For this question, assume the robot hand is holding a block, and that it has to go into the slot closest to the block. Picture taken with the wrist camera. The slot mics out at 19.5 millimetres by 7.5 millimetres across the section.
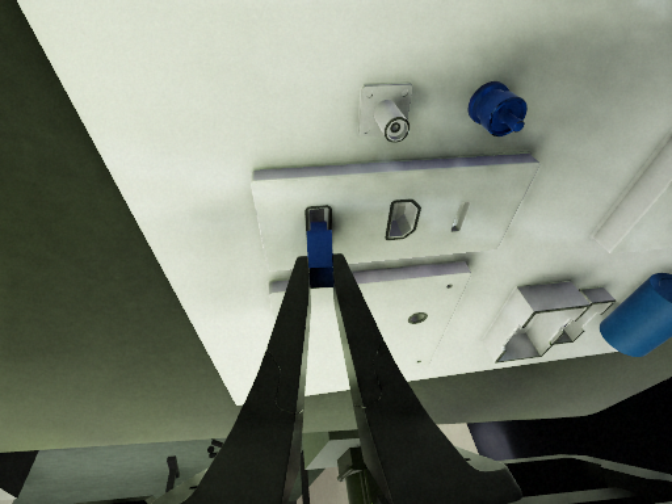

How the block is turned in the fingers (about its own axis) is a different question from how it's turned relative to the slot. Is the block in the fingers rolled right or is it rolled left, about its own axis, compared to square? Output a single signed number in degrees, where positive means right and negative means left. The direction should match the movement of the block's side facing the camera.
1
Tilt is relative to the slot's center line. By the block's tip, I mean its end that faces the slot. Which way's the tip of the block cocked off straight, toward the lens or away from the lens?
Away
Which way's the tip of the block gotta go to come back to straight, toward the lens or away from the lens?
Toward
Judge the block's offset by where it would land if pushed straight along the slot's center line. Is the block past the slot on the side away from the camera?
Yes
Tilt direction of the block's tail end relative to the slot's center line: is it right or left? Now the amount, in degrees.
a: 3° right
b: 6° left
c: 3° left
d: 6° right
c
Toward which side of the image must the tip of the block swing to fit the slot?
Left
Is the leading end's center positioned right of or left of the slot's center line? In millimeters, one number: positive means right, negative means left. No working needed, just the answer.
-1
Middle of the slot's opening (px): x=318, y=227
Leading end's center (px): x=319, y=239
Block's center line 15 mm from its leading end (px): x=320, y=260
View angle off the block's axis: 32°
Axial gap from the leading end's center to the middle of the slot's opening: 4 mm
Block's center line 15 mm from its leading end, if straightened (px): x=323, y=265
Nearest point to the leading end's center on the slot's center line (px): x=319, y=233
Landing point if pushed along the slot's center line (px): x=318, y=234
